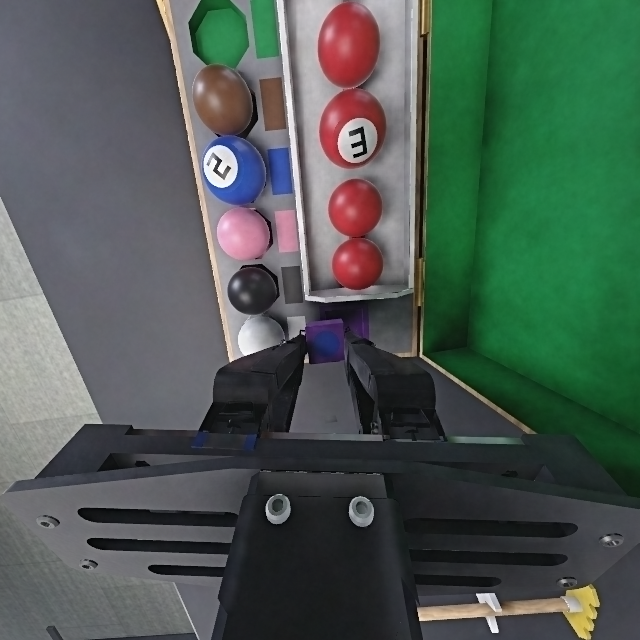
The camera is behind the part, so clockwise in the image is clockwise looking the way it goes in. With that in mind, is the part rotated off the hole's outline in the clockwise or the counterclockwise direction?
It's rotated off in the counterclockwise direction.
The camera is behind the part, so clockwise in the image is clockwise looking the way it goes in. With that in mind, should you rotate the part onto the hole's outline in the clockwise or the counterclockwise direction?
Rotate it in the clockwise direction.
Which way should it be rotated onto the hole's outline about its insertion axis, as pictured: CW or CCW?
CW
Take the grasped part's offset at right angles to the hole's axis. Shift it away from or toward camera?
Toward
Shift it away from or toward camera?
Toward
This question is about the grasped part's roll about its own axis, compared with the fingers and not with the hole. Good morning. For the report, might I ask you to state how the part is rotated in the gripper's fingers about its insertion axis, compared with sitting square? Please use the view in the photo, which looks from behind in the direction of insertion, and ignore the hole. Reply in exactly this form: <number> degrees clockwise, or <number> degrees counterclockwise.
7 degrees counterclockwise
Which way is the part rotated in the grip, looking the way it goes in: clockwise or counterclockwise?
counterclockwise
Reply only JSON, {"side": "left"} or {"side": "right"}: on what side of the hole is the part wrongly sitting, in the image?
{"side": "left"}
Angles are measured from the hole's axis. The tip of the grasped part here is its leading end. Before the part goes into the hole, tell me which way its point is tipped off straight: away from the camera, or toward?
Away
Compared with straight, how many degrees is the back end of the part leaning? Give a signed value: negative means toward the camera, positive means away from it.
-10°
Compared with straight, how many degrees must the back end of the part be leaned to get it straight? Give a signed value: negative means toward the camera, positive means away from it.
+10°
